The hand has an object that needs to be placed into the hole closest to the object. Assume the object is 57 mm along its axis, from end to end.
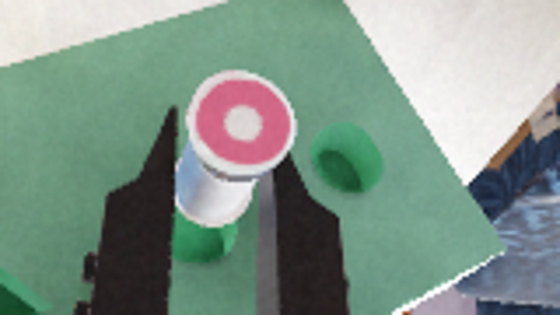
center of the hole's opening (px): [195, 222]
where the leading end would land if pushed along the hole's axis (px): [198, 214]
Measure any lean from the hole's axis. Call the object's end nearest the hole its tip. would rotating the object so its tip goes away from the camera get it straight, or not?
no
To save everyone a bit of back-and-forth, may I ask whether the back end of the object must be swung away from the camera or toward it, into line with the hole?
Away
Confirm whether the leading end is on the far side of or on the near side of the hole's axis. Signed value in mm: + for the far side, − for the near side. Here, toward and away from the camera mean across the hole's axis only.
2.5
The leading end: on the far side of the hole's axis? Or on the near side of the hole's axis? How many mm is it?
2.5 mm to the far side
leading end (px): [209, 188]
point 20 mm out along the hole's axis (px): [207, 195]
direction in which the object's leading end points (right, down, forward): [-0.21, 0.40, 0.89]
